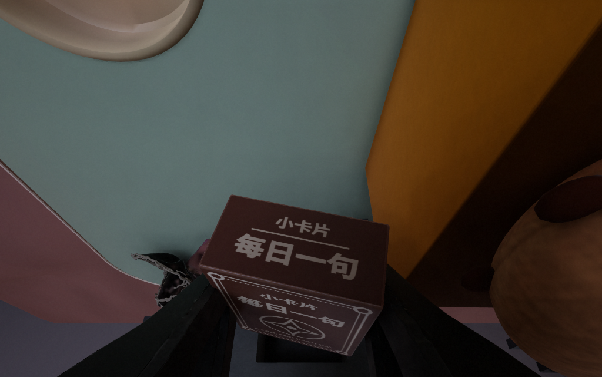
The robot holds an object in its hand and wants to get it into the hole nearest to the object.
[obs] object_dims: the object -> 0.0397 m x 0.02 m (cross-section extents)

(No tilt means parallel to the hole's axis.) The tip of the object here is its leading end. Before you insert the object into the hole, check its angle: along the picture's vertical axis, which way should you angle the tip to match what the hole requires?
Down
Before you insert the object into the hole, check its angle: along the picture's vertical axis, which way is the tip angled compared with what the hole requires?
Up
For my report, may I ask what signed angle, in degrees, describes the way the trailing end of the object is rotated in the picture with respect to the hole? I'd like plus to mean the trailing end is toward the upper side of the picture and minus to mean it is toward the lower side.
-2°
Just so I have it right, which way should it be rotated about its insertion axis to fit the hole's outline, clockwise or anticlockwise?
Anticlockwise
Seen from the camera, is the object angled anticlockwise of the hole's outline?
No
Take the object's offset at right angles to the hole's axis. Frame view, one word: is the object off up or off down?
down
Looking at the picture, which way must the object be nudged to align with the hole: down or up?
Up
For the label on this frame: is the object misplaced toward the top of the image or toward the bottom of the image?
Bottom
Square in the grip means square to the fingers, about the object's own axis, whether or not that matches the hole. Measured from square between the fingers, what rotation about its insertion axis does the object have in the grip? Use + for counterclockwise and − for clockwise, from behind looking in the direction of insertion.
-14°
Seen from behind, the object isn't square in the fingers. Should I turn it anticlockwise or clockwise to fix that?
anticlockwise
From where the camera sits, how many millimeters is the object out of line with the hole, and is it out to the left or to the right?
0.8 mm, to the right
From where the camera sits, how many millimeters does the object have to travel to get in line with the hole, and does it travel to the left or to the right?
0.8 mm, to the left
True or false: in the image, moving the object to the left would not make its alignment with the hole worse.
True
